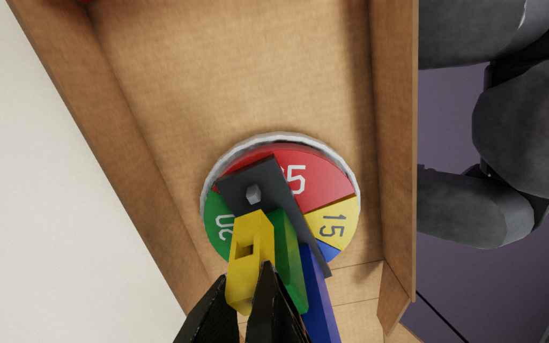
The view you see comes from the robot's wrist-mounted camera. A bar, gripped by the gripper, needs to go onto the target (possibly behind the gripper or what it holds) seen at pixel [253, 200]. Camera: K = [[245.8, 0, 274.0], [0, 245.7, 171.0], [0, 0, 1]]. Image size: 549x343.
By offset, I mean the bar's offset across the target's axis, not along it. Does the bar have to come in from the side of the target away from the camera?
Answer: No
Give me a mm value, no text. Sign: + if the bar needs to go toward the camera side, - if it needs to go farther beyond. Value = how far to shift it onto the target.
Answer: -2
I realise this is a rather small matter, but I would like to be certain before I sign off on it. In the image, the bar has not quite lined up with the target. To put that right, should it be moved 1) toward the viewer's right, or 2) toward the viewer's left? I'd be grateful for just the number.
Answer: 2
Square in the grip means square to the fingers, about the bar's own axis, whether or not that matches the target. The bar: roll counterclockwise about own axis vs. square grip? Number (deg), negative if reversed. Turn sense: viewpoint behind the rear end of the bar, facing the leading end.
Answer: 2
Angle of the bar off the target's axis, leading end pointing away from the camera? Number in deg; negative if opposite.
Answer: -13
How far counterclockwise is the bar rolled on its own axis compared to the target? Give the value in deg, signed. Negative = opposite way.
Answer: 1
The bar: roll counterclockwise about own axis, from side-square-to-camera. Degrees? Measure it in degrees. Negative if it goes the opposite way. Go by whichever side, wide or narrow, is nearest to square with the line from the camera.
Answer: 30
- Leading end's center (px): [254, 222]
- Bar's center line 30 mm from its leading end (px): [251, 282]
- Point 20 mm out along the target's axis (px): [251, 220]
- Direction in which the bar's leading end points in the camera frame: [-0.02, -0.61, 0.80]
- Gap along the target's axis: 0.024 m
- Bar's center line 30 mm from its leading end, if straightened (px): [250, 271]
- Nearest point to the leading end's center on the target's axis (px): [250, 225]
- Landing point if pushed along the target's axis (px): [256, 197]
